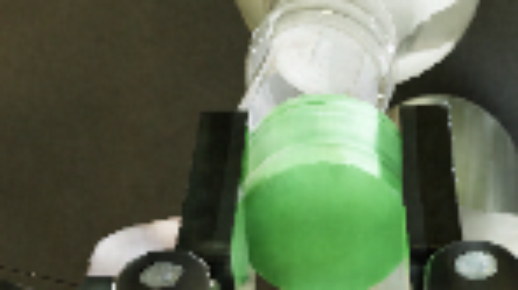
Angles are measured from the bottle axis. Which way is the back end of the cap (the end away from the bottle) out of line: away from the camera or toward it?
Away from the camera

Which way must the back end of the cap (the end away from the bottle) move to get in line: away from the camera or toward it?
Toward it

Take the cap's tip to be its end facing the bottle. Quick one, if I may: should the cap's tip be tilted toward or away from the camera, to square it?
Away

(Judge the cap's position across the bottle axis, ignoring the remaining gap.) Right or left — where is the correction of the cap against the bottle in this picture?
Left

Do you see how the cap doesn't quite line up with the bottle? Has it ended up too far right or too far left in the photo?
It's ended up too far right.

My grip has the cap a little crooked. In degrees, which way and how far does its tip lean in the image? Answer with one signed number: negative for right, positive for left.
9°

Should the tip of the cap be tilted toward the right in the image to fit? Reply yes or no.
yes

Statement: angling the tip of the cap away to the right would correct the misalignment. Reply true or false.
true

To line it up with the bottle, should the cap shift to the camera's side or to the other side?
the camera's side

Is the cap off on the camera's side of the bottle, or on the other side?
the other side
